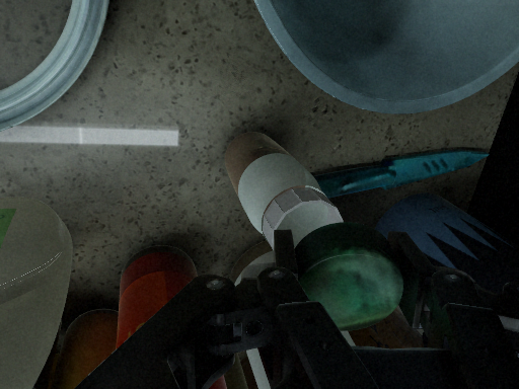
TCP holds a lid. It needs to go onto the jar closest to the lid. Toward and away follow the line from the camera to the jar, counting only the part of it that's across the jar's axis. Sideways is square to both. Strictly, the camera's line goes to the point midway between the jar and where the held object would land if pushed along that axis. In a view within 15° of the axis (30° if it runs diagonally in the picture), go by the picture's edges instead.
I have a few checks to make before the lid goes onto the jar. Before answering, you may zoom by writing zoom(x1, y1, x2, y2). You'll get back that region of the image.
zoom(190, 110, 380, 300)
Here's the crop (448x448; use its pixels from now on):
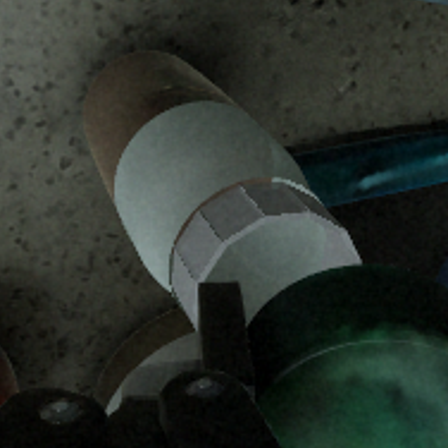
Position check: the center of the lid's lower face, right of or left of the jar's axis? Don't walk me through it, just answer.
Right
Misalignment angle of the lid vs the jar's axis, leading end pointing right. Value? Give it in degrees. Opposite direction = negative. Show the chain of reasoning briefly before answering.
Leading end at (355, 361)
10 mm back along its center line: (365, 403)
If it were straight, that would be at (383, 397)
The difference has a component of 18.4 px left
At about 6.17 px/mm, that's 18.4 / 6.17 = 3.0 mm
Its tail end leans asin(3.0 / 10) = 17° that way, so its leading end points right
Final answer: 17
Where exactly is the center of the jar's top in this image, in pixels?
(278, 294)
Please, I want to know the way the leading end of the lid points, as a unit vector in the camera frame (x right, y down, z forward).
[0.02, -0.52, 0.85]
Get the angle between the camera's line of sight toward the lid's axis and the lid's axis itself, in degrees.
42°
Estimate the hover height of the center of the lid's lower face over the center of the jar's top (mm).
27.6 mm
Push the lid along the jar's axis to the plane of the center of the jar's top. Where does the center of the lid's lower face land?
(292, 281)
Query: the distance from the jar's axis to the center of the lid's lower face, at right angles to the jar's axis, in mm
3.8 mm
